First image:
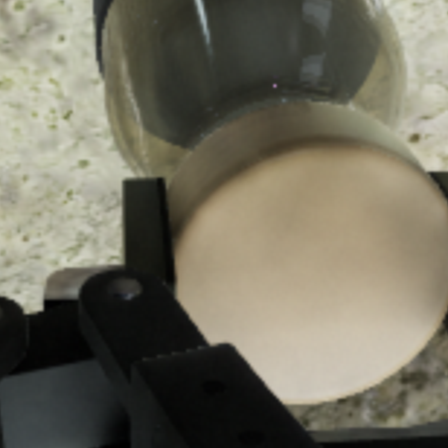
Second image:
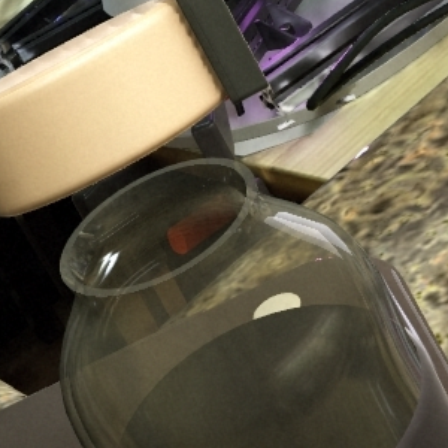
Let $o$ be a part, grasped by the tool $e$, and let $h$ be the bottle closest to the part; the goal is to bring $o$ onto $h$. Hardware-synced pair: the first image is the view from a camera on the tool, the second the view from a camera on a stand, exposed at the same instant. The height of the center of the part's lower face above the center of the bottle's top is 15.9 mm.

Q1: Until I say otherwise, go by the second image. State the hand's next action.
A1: Tilt the part's rear end 17° toward the camera, pivoting on its leading end. Shift the part 2.6 mm toward the camera. Then push it straight on.
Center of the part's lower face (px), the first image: [294, 228]
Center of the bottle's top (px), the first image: [282, 181]
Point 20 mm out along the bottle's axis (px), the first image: [301, 253]
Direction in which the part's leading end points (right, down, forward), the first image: [-0.04, -0.34, 0.94]
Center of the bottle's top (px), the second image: [156, 223]
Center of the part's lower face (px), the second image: [114, 152]
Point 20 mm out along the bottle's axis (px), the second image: [109, 138]
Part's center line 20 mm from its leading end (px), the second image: [63, 58]
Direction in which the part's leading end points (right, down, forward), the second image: [0.47, 0.87, 0.12]
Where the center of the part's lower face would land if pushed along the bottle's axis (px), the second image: [151, 218]
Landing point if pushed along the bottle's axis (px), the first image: [279, 172]
